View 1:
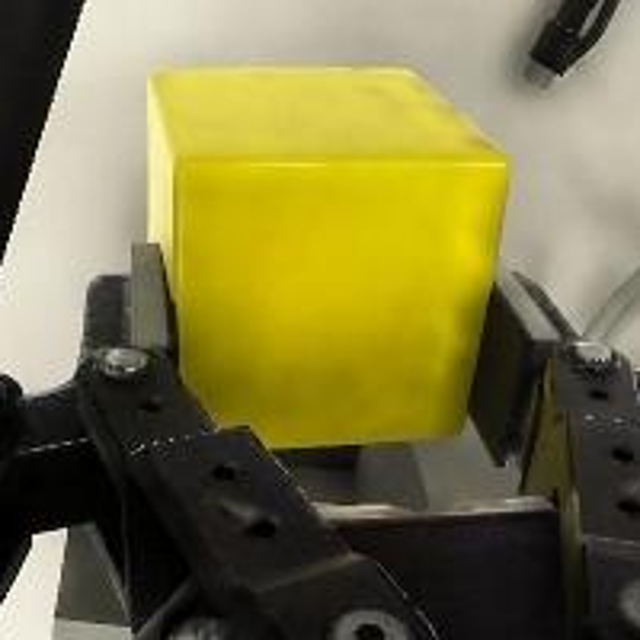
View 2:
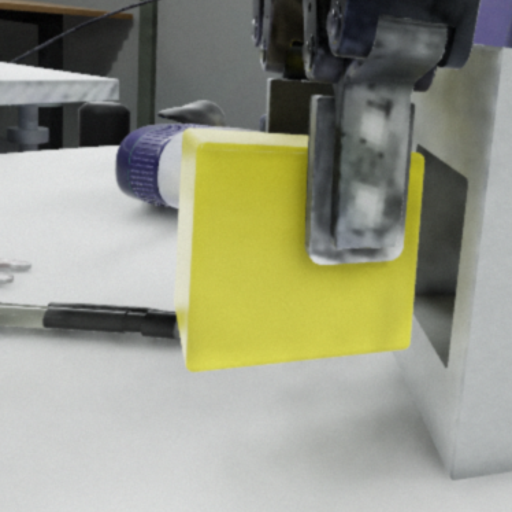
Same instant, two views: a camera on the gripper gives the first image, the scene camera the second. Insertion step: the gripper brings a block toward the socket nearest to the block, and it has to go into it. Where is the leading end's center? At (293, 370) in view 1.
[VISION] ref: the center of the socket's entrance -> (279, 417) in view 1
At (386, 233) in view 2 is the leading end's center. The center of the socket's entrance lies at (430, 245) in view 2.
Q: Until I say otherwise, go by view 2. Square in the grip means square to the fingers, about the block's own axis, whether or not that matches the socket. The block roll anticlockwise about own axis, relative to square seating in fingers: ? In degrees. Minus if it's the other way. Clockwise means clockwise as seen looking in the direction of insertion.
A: 3
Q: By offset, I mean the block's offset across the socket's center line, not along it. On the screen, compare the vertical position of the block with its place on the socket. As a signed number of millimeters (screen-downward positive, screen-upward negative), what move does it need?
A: +3 mm
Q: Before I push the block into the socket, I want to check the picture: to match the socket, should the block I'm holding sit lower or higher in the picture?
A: lower
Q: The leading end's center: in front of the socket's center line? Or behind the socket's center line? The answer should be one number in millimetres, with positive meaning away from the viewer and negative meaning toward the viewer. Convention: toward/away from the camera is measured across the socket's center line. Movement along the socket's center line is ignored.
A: -1
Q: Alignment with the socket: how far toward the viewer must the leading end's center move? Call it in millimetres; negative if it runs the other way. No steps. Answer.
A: -1
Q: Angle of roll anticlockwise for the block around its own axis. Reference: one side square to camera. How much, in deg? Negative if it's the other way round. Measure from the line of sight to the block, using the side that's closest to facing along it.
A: -12
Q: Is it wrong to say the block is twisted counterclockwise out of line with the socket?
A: No
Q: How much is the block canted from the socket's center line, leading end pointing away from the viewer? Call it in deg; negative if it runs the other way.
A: 7
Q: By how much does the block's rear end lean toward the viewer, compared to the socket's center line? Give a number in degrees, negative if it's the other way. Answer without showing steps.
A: 7
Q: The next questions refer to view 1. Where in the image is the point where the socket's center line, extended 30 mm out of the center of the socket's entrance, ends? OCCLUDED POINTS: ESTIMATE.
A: (310, 278)
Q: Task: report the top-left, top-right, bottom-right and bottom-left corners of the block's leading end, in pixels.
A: (148, 309), (386, 301), (465, 440), (169, 459)
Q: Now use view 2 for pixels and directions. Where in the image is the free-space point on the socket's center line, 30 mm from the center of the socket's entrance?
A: (321, 246)
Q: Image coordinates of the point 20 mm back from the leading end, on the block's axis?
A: (312, 234)
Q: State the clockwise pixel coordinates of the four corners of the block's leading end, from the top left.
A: (365, 138), (427, 154), (412, 351), (354, 295)
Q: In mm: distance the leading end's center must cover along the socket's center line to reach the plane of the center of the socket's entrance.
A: 13 mm
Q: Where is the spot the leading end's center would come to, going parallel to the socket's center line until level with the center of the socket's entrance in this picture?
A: (431, 233)
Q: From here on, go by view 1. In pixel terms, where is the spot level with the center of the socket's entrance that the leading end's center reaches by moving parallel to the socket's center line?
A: (280, 427)
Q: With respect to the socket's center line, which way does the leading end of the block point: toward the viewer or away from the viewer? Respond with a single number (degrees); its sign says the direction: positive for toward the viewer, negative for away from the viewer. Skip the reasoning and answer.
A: -2
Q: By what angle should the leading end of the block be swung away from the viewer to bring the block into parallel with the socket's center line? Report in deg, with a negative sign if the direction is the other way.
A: -2
